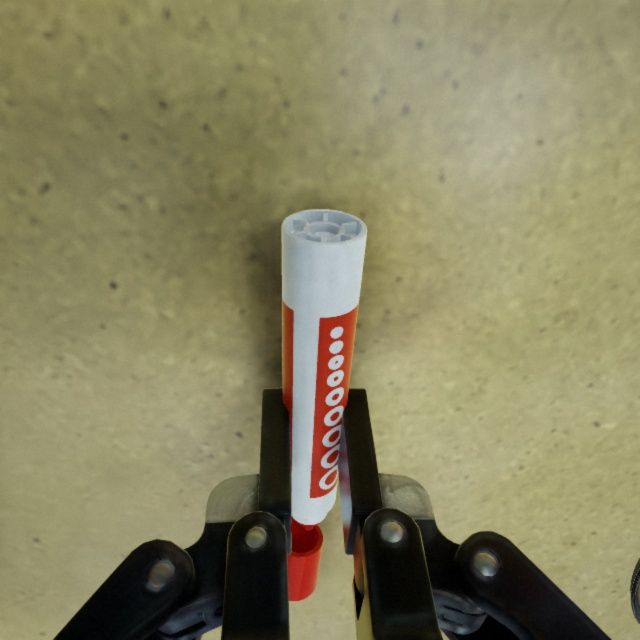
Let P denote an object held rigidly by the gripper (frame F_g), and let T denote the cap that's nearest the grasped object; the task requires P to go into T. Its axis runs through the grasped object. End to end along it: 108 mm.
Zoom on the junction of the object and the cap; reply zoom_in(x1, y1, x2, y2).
zoom_in(240, 450, 390, 600)
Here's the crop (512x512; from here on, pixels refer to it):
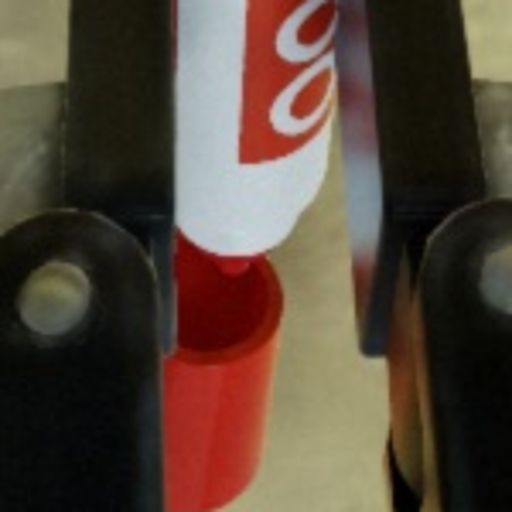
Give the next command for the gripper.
Swing the object's back end 4 degrees right and 6 degrees farther from the camera, pivoting on its leading end. Move the object 2.3 mm left and 2.5 mm farther from the camera. Then slide it straight in.
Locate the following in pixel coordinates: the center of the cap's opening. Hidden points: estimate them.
[203, 292]
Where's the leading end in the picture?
[232, 260]
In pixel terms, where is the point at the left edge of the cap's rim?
[137, 280]
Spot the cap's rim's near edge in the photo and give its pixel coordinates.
[193, 350]
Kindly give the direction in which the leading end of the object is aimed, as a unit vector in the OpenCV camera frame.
[-0.05, 0.82, 0.57]
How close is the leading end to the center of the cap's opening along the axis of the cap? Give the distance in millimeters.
8.6 mm
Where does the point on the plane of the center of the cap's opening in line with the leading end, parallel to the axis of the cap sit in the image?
[222, 318]
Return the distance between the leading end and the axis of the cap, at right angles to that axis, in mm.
3.4
